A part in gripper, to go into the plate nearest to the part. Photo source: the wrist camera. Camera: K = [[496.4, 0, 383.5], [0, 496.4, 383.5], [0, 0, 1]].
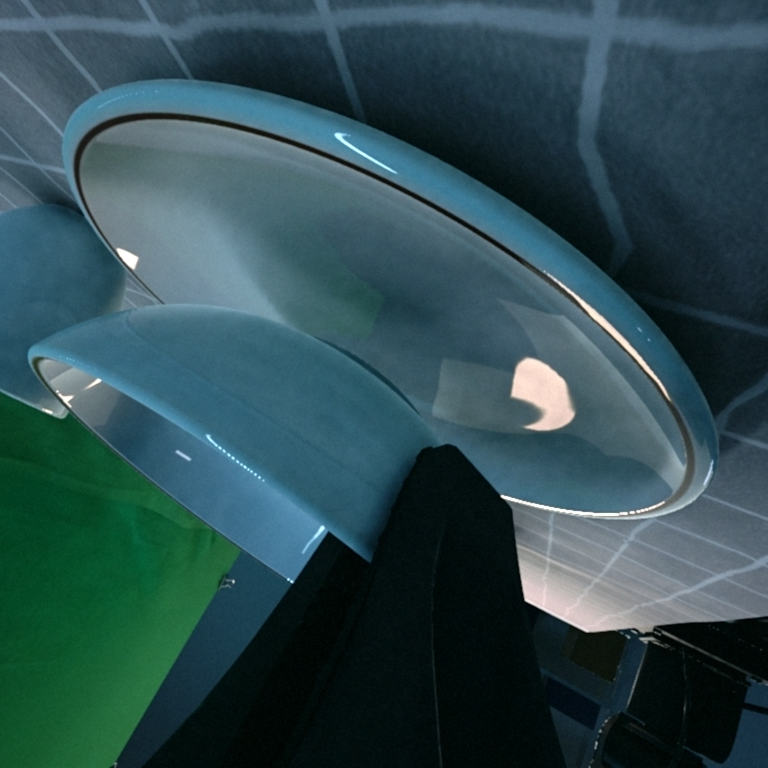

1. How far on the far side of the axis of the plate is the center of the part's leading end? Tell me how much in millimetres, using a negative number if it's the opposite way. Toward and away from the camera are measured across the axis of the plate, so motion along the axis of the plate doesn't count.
-0.2
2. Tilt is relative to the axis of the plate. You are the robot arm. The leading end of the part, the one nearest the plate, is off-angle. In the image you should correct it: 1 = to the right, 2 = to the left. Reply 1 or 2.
2
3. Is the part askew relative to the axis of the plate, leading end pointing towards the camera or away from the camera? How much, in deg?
10 deg away
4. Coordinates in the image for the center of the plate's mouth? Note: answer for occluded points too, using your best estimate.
(361, 376)
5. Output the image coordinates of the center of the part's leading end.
(346, 402)
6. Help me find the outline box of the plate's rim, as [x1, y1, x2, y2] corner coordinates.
[84, 124, 683, 510]
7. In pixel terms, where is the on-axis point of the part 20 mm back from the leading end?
(307, 456)
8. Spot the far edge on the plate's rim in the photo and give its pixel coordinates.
(335, 423)
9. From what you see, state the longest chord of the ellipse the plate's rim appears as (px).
671
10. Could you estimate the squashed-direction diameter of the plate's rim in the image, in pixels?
228
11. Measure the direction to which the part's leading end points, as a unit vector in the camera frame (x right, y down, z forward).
[0.51, -0.72, 0.47]
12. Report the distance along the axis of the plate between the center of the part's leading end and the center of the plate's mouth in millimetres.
9.2 mm
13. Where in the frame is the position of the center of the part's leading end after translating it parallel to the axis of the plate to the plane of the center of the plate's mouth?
(361, 376)
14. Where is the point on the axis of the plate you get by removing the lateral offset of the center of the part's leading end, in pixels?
(347, 402)
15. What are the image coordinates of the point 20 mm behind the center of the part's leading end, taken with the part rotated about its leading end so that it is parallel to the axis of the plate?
(312, 462)
